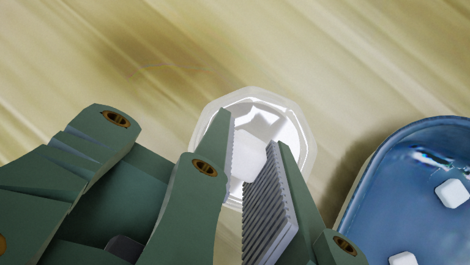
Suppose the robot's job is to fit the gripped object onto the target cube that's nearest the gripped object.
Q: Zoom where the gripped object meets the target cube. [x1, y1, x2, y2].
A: [200, 110, 300, 210]
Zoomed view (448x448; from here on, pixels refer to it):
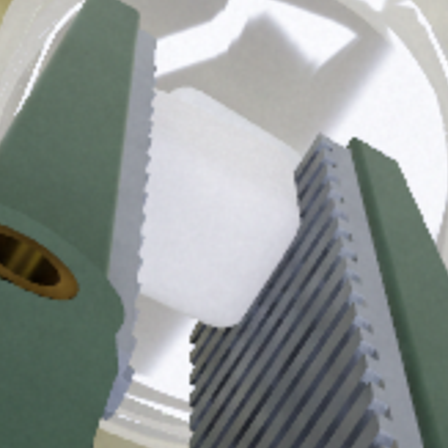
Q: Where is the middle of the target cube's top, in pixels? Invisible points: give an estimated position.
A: (204, 184)
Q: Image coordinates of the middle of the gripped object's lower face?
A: (187, 173)
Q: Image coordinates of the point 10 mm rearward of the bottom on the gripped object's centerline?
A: (185, 213)
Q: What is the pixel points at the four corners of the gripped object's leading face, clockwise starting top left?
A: (139, 73), (299, 154), (233, 270), (75, 192)
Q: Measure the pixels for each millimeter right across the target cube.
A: 9.9
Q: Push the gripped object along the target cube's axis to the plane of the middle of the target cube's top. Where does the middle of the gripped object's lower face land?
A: (185, 181)
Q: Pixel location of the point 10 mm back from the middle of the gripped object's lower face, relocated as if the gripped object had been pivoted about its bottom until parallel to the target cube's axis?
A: (188, 169)
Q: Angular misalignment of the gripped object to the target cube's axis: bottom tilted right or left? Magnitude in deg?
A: 1 degree right
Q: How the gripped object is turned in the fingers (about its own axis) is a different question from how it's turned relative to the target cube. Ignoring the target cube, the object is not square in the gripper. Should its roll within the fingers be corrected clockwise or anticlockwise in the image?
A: Clockwise
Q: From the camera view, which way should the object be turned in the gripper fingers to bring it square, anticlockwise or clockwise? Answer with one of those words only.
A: clockwise
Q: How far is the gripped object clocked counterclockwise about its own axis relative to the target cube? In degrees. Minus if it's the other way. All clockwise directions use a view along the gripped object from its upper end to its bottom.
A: 5
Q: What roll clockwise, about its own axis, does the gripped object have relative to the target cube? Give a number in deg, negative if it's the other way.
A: -5
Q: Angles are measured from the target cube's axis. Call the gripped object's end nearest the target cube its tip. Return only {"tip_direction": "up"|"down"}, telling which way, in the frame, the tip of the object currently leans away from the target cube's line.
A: {"tip_direction": "up"}
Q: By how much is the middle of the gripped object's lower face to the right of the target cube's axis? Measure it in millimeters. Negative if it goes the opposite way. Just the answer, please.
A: -1.9
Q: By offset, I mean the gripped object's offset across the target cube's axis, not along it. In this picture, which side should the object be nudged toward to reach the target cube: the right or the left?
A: It should be nudged toward the right.
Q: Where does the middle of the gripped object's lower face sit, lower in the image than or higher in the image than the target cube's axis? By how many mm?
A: 0.3 mm higher
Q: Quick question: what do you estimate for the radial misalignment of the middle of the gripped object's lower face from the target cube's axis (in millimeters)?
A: 2.0
